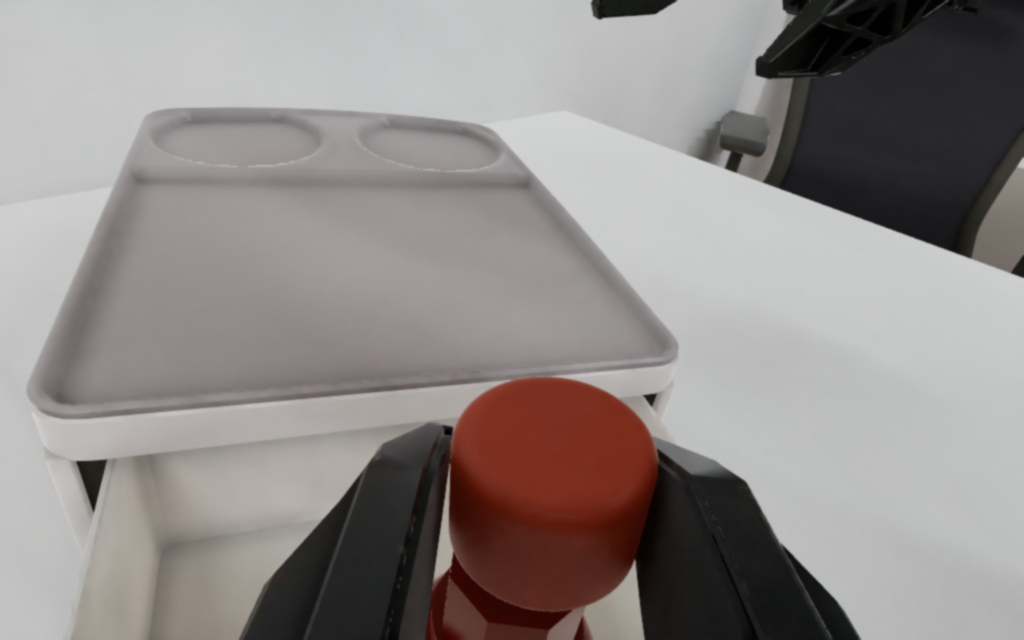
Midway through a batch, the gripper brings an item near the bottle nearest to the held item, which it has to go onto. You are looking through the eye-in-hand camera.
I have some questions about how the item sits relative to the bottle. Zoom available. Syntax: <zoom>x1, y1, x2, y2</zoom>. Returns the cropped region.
<zoom>330, 320, 650, 640</zoom>
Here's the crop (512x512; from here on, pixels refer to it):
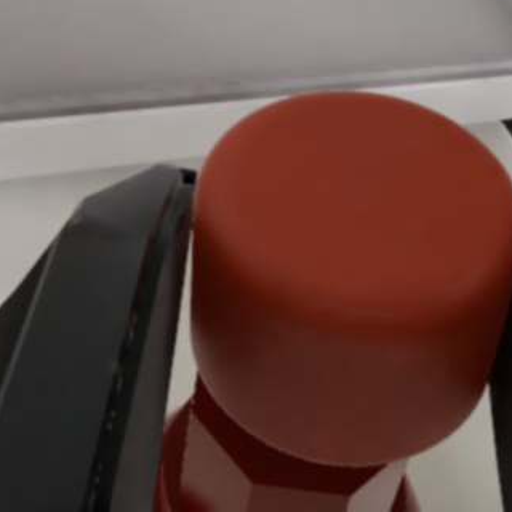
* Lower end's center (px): x=340, y=328
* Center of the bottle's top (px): x=306, y=383
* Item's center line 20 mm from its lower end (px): x=362, y=183
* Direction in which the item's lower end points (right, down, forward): [-0.07, 0.84, 0.54]
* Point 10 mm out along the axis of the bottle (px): x=321, y=323
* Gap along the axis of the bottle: 9.8 mm
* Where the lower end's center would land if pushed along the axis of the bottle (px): x=324, y=387
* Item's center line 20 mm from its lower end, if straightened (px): x=378, y=186
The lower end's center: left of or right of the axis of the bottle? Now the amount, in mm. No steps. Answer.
Right, 2.0 mm
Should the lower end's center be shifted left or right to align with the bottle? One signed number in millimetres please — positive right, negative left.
-2.0
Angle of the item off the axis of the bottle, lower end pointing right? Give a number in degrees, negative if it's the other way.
4
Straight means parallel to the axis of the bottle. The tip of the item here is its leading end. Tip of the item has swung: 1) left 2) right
2
